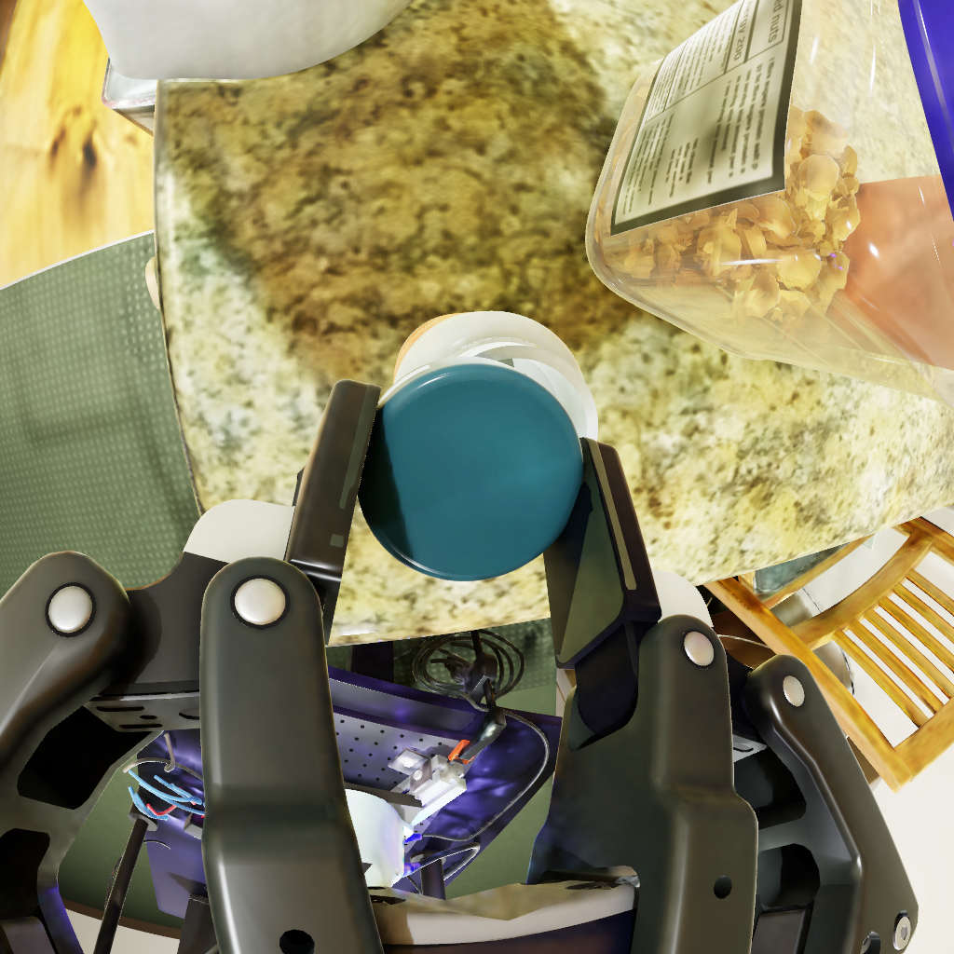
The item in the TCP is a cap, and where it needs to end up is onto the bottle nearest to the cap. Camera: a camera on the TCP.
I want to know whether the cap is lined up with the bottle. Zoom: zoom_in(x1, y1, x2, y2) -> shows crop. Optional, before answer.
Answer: zoom_in(200, 220, 690, 710)
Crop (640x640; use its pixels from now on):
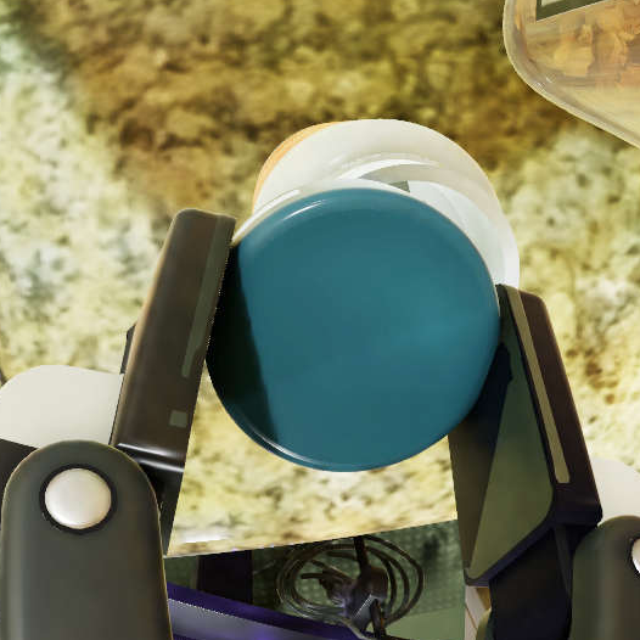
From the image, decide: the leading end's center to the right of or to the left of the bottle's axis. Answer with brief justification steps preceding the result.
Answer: Leading end at [343, 311], bottle at [411, 281]
Gap along the axis ≈ 5.1 mm
Pushed straight on, it lands at [339, 302]
Its miss has a component of 71.7 px left
Scale that way ≈ 6.43 px/mm
Offset = 71.7 / 6.43 = 11.2 mm
Final answer: Left
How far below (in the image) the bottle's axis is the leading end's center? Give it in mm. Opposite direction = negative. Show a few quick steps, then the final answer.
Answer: Leading end at [343, 311], bottle at [411, 281]
Gap along the axis ≈ 5.1 mm
Pushed straight on, it lands at [339, 302]
Its miss has a component of 18.0 px toward the bottom of the picture
Scale that way ≈ 6.3 px/mm
Offset = 18.0 / 6.3 = 2.9 mm
Final answer: 2.9
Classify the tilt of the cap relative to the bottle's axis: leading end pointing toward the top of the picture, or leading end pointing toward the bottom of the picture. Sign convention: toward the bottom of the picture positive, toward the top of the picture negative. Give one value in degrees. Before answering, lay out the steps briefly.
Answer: Leading end at [343, 311]
10 mm back along its center line: [353, 334]
If it were straight, that would be at [353, 333]
The difference has a component of 1.0 px toward the bottom of the picture
At about 7.28 px/mm, that's 1.0 / 7.28 = 0.1 mm
Its back end leans asin(0.1 / 10) = 1° that way, so its leading end points toward the top of the picture
Final answer: -1
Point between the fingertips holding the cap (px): [351, 293]
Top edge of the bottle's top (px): [413, 162]
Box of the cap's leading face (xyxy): [209, 177, 471, 430]
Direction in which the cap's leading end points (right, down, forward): [-0.16, -0.33, 0.93]
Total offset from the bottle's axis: 11.5 mm
